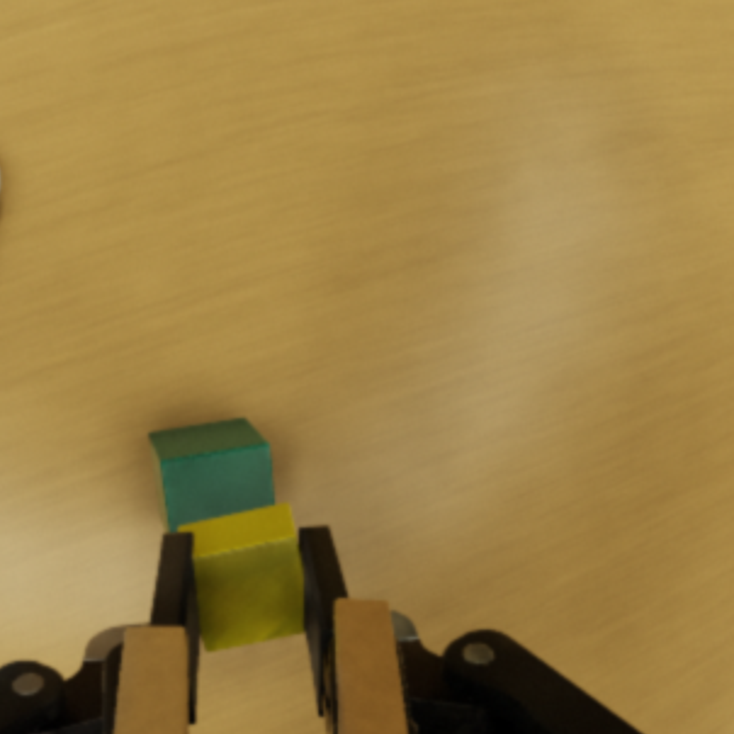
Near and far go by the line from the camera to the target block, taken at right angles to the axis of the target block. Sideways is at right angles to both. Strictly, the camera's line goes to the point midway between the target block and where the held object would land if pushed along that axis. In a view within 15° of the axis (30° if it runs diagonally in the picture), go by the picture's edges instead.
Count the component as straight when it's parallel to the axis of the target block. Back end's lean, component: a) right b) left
b

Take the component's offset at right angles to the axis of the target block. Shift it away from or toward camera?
Toward

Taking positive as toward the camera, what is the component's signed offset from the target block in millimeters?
-4.0 mm

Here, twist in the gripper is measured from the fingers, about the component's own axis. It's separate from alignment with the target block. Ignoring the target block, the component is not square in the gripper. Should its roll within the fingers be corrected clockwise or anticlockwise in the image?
Clockwise

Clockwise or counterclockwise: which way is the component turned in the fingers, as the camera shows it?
counterclockwise

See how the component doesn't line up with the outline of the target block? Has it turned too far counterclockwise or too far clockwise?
counterclockwise

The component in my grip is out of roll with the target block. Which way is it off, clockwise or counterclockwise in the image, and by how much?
Counterclockwise, by 9°.
